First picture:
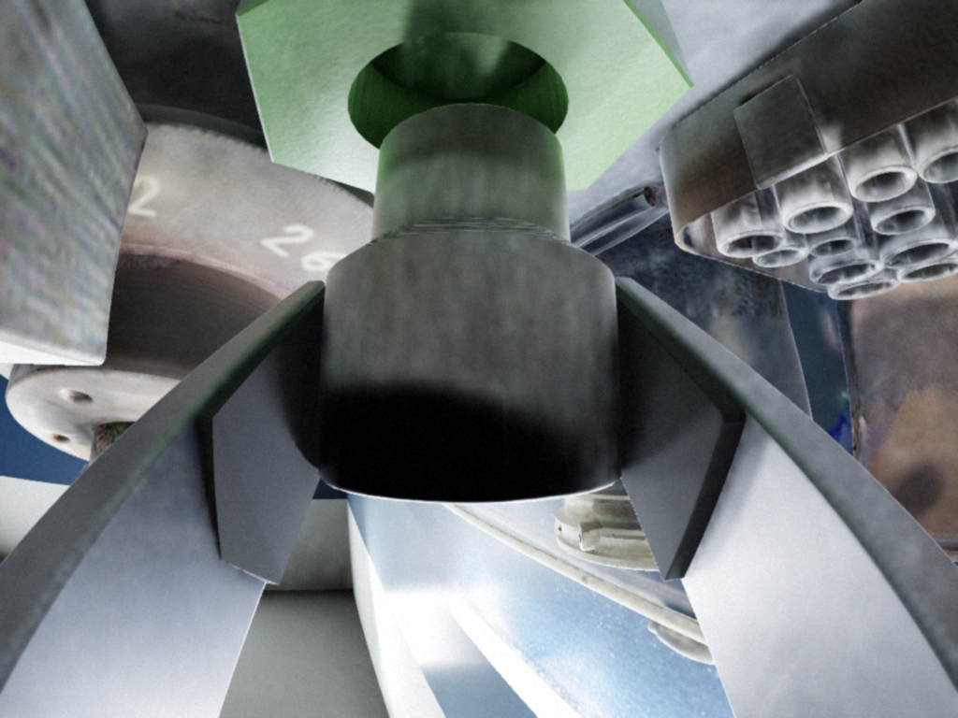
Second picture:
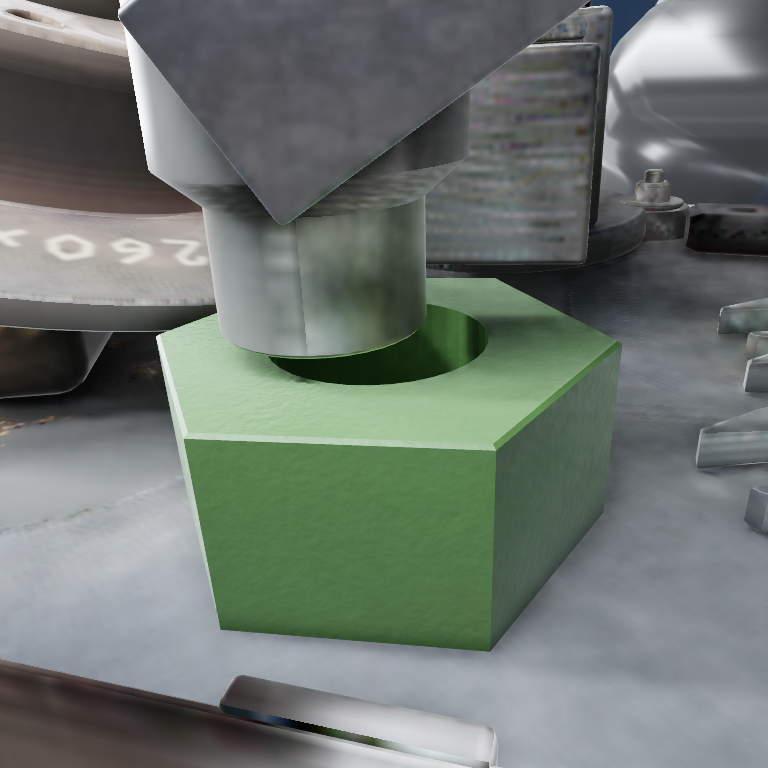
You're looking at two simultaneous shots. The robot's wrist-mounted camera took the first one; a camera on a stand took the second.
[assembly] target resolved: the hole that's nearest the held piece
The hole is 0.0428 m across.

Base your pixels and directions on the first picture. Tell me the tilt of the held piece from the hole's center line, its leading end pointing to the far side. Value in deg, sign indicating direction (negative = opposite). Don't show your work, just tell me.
0
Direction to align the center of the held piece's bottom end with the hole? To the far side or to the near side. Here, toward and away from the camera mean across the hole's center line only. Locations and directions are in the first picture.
near side
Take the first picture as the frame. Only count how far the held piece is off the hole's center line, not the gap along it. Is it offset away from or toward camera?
Away
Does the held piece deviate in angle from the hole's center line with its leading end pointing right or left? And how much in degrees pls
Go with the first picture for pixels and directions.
right, 1°
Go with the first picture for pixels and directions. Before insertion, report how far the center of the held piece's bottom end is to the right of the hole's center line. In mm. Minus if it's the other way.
+3
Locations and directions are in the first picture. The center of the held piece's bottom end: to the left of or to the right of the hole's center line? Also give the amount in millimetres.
right, 3 mm
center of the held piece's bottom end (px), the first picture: (471, 158)
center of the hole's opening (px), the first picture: (458, 112)
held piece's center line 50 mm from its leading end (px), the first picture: (470, 400)
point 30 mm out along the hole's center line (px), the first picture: (458, 250)
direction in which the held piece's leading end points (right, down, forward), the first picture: [0.00, -0.99, 0.14]
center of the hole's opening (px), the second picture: (377, 337)
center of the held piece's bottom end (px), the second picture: (324, 321)
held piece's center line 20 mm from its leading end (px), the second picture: (316, 213)
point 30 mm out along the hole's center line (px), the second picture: (368, 178)
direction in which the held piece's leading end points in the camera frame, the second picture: [0.04, 0.91, 0.41]
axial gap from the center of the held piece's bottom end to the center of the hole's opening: 5 mm
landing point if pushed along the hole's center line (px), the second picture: (326, 346)
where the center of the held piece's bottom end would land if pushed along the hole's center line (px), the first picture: (470, 139)
